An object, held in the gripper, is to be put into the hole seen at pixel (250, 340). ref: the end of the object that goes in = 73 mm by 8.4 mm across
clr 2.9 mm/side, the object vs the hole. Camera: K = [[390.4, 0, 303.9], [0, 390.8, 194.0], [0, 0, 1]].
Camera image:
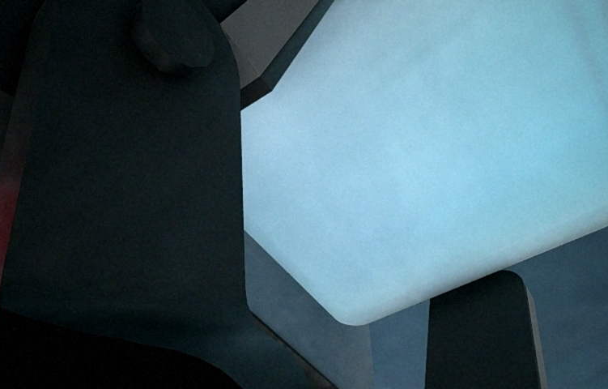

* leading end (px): [265, 247]
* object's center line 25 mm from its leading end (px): [352, 197]
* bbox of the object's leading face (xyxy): [161, 145, 343, 323]
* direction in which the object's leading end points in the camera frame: [-0.80, 0.48, 0.37]
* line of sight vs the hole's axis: 53°
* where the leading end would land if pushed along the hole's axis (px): [215, 275]
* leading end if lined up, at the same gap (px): [303, 316]
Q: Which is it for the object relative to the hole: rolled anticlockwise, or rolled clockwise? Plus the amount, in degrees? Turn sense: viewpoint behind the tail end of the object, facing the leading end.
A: 1° anticlockwise
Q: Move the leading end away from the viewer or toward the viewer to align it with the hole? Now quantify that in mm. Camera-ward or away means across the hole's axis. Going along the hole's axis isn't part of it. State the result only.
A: 2.1 mm away
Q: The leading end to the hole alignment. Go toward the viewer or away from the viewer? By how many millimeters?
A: 2.1 mm away
